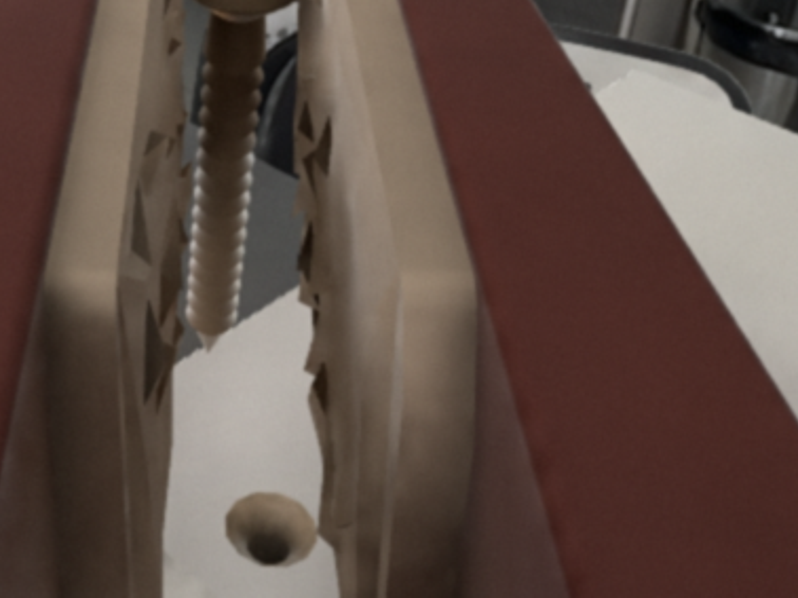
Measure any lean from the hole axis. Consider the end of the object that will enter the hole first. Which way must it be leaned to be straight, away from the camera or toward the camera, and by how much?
Toward the camera, 16°
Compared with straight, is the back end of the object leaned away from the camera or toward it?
Toward the camera
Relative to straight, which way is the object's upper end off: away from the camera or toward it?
Its upper end is off toward the camera.
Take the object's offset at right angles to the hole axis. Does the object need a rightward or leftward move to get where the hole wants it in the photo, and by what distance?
Rightward, 6.3 mm
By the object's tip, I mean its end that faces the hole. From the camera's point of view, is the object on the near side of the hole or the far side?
The near side.
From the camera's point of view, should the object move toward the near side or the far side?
Toward the far side.
